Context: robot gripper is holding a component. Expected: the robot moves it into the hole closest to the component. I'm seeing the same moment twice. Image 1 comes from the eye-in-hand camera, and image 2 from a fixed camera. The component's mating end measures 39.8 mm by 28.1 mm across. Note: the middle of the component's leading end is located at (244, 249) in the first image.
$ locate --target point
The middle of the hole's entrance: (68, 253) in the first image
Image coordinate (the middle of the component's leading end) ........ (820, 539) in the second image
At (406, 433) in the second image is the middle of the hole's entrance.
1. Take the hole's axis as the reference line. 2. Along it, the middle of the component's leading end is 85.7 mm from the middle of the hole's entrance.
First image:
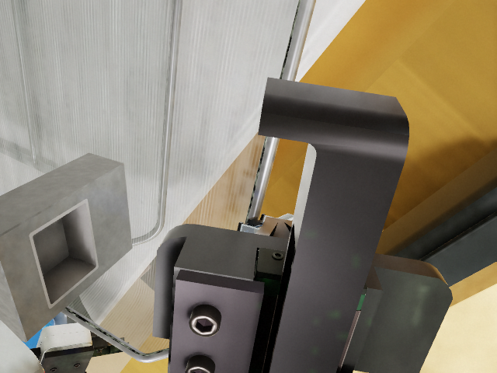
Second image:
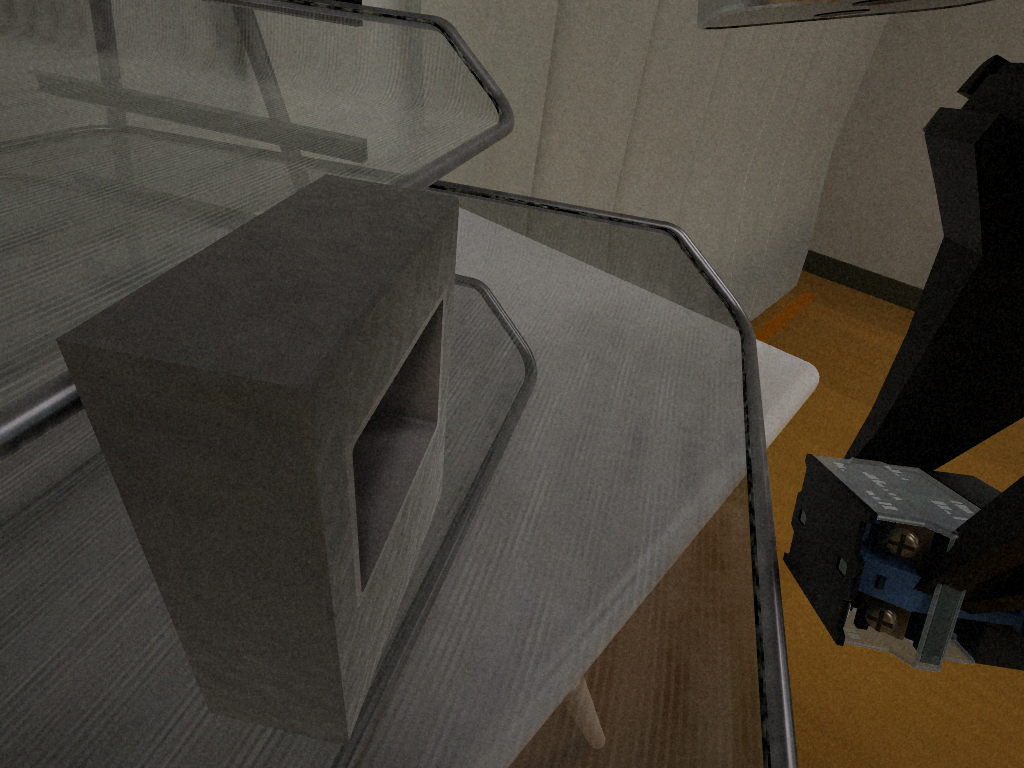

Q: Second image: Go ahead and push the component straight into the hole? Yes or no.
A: No. Swing the component's rear end 4.1° toward the bottom of the picture and 2.4° further from the camera, pivoting on its leading end. Roll it 21.5° anticlockwise, as seen from its rear end. Shift the component 3.8 mm toward the top of the picture and 30.0 mm nearer to the camera. Then guide it straight in.

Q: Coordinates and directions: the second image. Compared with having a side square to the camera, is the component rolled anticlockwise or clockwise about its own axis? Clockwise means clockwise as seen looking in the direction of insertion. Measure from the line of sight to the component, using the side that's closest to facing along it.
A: anticlockwise
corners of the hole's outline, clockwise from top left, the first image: (32, 236), (85, 202), (96, 266), (50, 305)
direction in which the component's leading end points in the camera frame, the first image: [-0.89, -0.28, 0.37]
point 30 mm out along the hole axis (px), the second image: (576, 468)
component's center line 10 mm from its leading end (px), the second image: (869, 546)
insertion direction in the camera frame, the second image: [-0.98, -0.19, 0.07]
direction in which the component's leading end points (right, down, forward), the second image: [-0.99, -0.12, 0.10]
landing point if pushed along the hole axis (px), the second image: (432, 459)
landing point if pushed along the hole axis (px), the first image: (97, 199)

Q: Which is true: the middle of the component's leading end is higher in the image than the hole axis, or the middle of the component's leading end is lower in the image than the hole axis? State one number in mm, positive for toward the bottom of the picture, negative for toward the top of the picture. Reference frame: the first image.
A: -30.2

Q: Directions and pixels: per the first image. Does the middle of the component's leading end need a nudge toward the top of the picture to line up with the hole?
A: no
